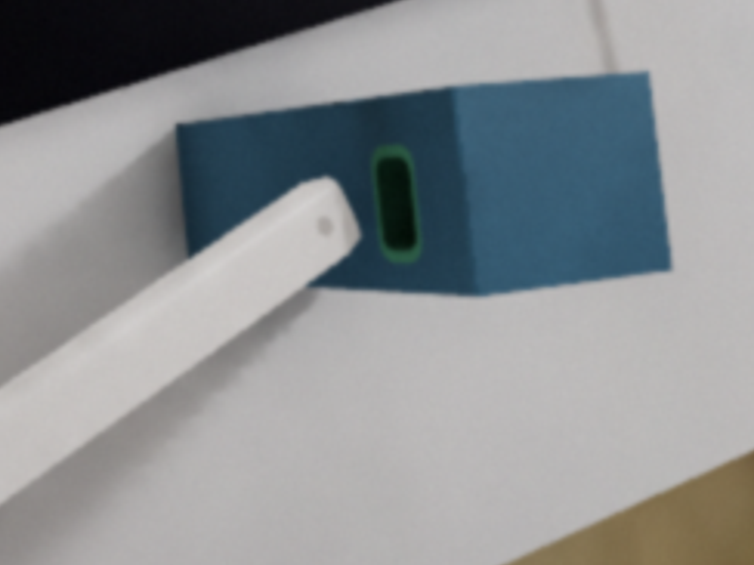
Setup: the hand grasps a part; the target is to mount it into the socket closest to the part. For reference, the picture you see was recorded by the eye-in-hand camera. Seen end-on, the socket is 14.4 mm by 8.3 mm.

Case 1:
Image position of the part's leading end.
[342, 206]

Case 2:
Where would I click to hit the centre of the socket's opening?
[395, 203]

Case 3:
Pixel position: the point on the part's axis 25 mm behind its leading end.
[228, 286]

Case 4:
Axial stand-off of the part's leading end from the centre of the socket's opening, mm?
10 mm

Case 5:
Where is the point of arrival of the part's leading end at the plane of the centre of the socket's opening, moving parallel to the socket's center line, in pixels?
[394, 201]

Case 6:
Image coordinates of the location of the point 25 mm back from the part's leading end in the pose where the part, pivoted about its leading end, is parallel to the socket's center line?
[196, 222]

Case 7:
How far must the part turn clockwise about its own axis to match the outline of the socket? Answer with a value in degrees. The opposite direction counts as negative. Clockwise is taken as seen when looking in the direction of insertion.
2

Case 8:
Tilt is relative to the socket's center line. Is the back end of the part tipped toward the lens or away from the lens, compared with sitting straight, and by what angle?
Toward the lens, 8°
